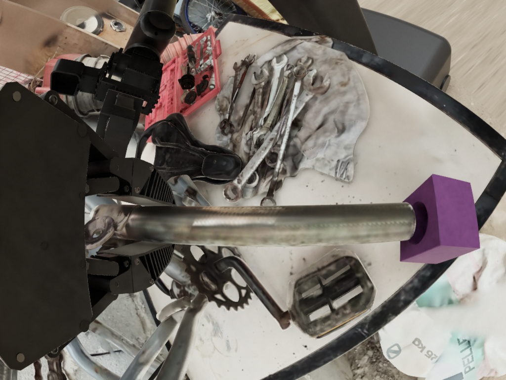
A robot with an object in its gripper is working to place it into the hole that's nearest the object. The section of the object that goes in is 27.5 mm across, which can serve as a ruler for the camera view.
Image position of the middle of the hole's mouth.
(416, 223)
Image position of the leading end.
(406, 221)
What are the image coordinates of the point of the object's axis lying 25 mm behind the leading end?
(376, 223)
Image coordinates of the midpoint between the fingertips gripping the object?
(161, 223)
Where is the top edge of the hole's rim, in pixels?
(418, 201)
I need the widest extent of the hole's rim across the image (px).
44
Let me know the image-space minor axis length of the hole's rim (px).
21
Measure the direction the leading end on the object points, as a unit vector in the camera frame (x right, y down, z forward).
[0.99, -0.02, -0.12]
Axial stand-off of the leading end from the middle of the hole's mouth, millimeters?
8 mm
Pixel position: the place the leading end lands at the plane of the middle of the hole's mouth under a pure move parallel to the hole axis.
(415, 222)
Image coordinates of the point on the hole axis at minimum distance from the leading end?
(407, 221)
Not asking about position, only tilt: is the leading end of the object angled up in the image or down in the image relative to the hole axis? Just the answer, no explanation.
up
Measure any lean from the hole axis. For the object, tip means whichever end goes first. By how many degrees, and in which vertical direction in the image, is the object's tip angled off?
9° up
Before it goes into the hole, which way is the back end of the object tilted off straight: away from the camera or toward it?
The back end is tilted 2° toward the camera.
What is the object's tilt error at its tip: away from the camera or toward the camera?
The tip is off by 2° away from the camera.
